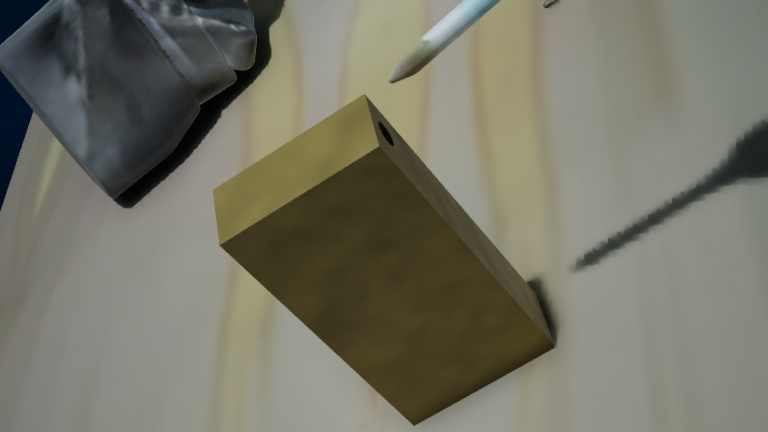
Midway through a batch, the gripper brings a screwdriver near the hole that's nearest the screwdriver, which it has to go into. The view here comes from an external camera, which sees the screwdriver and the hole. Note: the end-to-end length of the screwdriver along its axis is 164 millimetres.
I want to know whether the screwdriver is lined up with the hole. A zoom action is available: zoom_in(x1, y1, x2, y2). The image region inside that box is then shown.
zoom_in(240, 0, 480, 240)
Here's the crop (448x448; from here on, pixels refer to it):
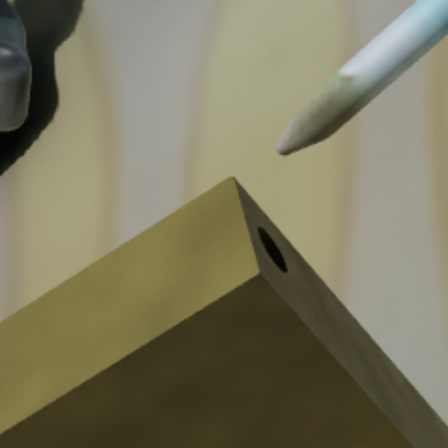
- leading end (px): (278, 152)
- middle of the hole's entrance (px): (272, 249)
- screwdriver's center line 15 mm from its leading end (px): (367, 71)
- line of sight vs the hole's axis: 77.6°
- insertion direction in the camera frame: [-0.83, 0.50, 0.25]
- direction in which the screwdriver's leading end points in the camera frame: [-0.72, 0.63, 0.30]
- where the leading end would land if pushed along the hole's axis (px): (227, 185)

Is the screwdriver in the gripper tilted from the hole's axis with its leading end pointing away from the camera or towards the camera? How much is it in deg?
2.5° away

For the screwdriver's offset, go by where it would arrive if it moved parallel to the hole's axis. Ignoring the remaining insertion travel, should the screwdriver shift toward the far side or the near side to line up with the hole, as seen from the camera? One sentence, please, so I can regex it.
It should shift toward the far side.

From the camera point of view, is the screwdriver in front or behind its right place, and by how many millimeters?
In front, 2 mm
